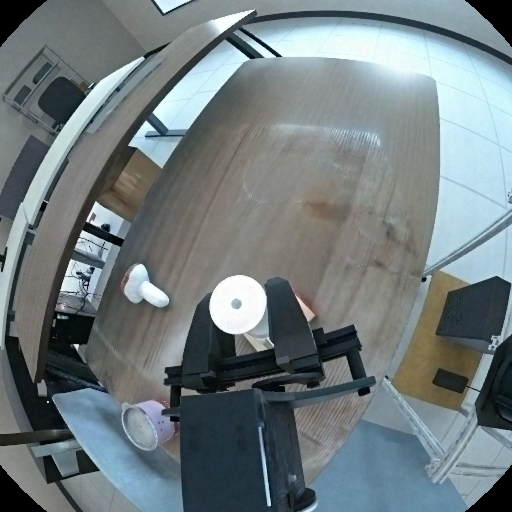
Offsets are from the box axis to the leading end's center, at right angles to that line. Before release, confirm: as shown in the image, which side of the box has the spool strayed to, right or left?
Right
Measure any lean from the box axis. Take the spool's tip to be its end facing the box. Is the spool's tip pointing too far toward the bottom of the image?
Yes
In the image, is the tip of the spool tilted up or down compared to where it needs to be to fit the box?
down
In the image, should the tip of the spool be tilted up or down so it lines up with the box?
up
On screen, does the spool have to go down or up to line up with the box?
Down
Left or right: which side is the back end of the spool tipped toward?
Right
